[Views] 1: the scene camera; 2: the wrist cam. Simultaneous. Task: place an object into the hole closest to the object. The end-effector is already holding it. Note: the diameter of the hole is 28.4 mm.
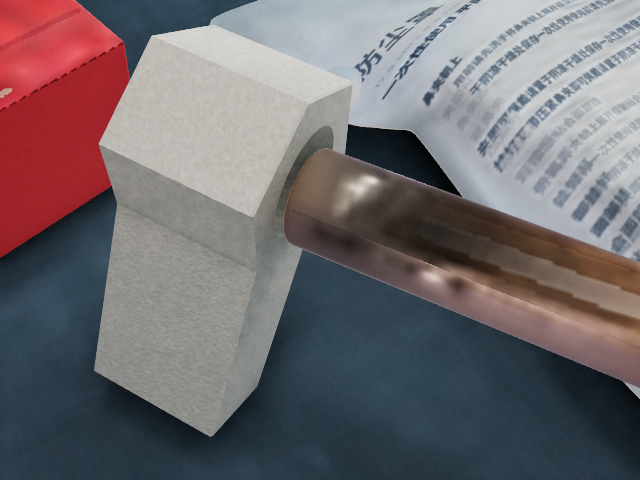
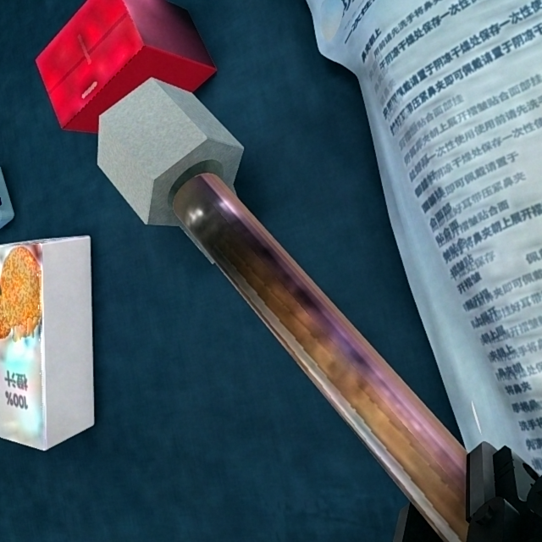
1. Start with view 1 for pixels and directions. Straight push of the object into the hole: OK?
Not yet. Swing the object's back end 3 degrees down in the image and 2 degrees farther from the camera, pivoting on its leading end. Move the object 2.7 mm up in the image. Then guide it straight in.
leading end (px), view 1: [304, 194]
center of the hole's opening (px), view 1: [305, 182]
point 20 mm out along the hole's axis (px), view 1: [381, 217]
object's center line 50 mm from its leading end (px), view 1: [510, 274]
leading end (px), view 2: [195, 193]
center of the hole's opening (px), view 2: [196, 186]
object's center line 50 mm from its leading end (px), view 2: [266, 276]
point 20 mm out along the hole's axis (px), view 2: [224, 218]
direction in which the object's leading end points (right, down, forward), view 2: [-0.60, -0.69, 0.40]
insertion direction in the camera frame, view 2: [-0.62, -0.71, 0.33]
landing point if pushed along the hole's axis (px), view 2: [193, 191]
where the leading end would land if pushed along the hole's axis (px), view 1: [299, 192]
